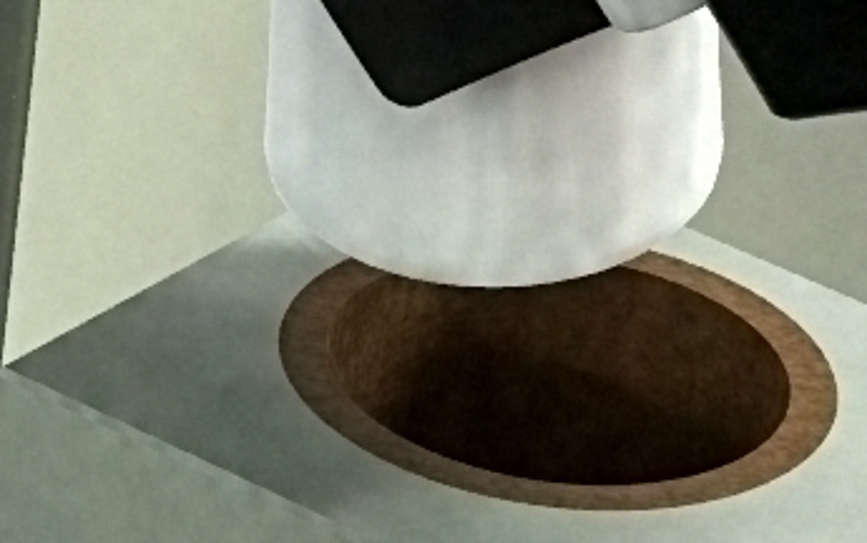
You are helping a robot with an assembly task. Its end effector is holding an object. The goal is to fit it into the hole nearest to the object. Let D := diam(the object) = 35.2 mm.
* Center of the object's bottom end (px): (493, 171)
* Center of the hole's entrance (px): (558, 365)
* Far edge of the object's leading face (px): (507, 51)
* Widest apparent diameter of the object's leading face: 449 px
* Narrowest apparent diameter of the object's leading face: 247 px
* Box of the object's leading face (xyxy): [268, 51, 718, 299]
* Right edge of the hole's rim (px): (790, 395)
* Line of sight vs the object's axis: 57°
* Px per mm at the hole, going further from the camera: 6.2
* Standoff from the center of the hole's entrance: 13.8 mm
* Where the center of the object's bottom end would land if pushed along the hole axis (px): (473, 327)
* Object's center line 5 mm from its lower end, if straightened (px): (500, 114)
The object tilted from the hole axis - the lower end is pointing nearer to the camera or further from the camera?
Further
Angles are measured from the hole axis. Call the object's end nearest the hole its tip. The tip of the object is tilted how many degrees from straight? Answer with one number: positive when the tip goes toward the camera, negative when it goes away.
-6°
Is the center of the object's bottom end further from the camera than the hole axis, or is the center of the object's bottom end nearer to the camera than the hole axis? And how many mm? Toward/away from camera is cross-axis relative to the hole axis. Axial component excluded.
4.3 mm further
